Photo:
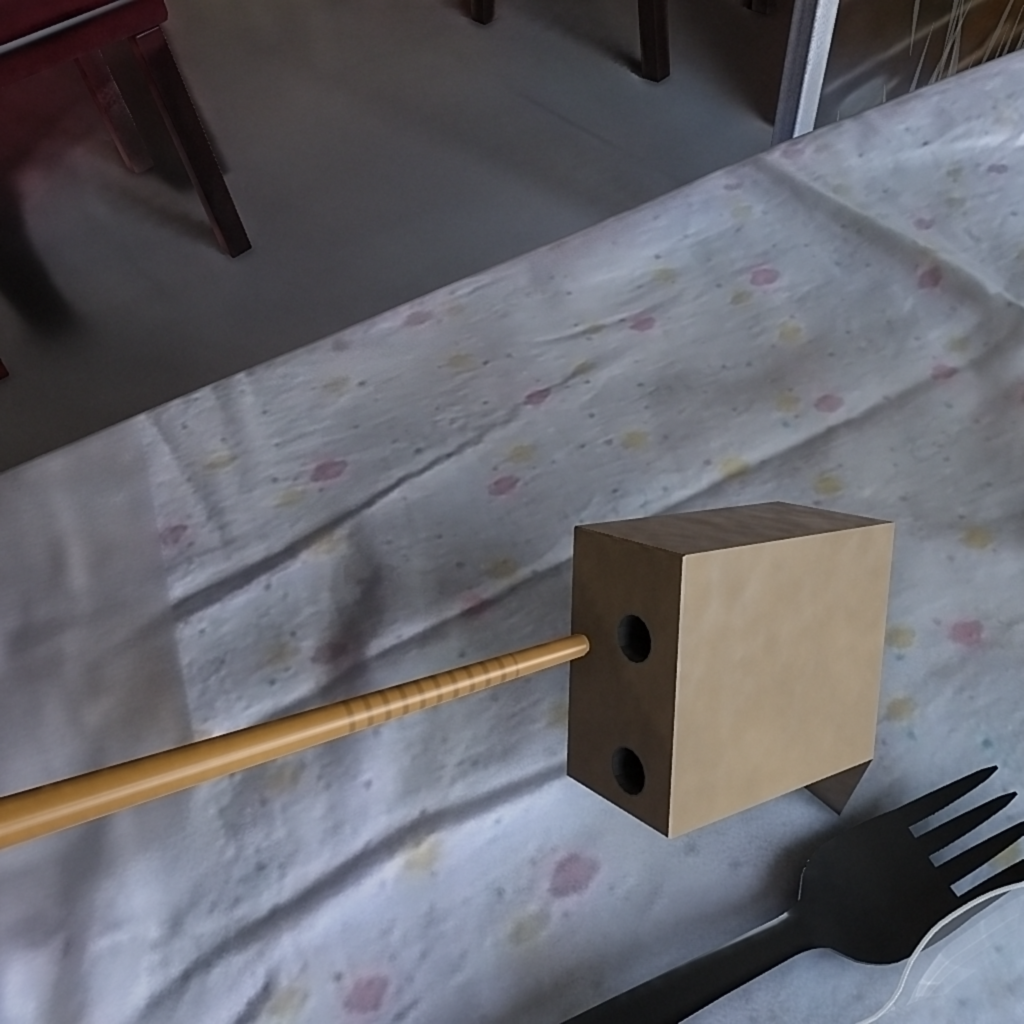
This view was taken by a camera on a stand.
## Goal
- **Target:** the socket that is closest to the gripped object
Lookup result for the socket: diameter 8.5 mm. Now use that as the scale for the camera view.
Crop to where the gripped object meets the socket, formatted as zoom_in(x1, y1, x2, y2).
zoom_in(380, 430, 730, 780)
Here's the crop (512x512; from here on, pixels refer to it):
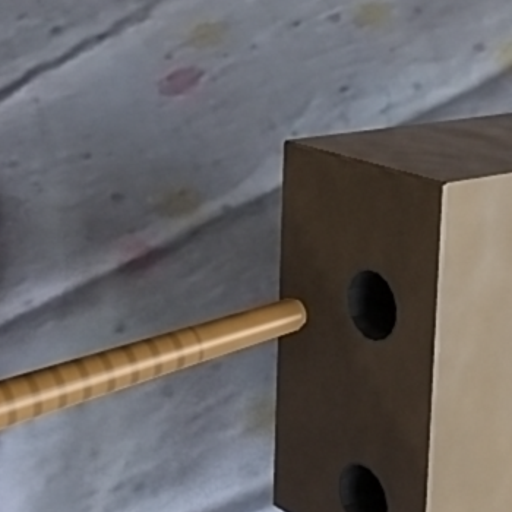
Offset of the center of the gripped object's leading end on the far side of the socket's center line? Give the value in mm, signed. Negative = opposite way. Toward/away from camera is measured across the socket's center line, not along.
-5.0
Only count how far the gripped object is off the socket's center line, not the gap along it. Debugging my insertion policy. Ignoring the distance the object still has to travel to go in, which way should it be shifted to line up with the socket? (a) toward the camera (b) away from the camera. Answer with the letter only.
b
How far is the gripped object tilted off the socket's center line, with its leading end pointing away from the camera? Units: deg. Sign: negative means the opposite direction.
-6.4
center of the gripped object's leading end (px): [302, 310]
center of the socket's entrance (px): [371, 305]
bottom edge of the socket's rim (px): [380, 341]
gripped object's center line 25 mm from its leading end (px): [103, 372]
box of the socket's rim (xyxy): [348, 269, 396, 341]
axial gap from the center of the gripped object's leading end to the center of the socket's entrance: 14.3 mm
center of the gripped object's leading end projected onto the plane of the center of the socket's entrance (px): [397, 290]
